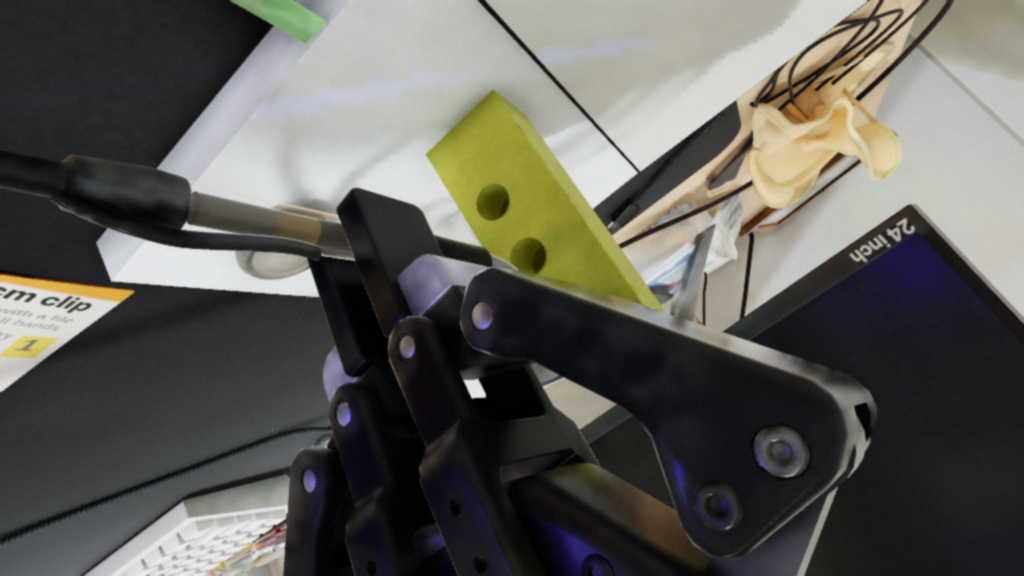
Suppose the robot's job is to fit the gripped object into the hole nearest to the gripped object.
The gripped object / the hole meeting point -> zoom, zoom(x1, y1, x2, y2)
zoom(460, 190, 600, 330)
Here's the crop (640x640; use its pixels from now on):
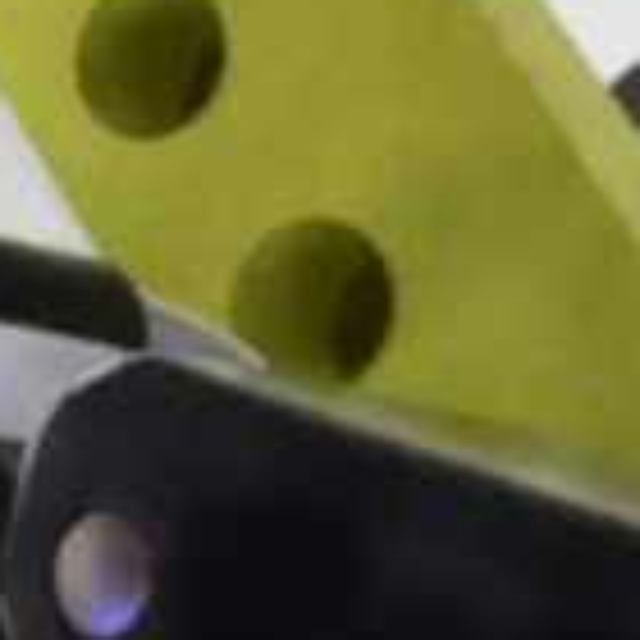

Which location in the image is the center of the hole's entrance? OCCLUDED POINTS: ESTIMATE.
[310, 306]

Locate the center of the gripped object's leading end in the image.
[250, 381]

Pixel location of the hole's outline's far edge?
[231, 288]

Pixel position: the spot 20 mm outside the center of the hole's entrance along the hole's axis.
[177, 269]

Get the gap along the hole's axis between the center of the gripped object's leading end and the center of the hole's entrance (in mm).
2.0 mm

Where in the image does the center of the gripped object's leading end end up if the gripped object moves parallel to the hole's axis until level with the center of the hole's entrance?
[262, 383]

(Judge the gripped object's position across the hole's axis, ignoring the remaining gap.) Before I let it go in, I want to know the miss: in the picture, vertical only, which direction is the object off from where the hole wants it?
Down

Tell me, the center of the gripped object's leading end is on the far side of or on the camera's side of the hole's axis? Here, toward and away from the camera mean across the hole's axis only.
Far side

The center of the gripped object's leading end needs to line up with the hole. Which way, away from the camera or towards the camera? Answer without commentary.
Towards

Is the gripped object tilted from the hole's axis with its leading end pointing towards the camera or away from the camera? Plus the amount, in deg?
Towards, 12°

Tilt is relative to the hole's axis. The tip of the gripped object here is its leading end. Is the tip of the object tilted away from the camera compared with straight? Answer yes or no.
no
